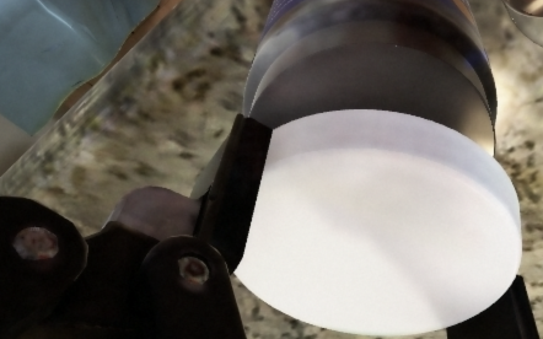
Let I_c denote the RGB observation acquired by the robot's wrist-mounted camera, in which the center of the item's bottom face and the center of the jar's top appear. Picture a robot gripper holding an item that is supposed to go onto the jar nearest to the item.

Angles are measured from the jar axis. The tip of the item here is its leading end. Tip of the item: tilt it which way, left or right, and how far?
7° to the left
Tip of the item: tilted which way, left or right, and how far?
7° to the right
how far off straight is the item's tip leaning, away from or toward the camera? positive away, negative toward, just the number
-7°
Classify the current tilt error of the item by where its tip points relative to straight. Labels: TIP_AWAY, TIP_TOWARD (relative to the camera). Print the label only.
TIP_TOWARD
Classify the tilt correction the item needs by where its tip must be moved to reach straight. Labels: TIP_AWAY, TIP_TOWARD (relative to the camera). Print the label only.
TIP_AWAY
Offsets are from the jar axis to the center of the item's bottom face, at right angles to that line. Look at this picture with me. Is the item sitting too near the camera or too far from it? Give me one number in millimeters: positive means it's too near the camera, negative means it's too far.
-11 mm
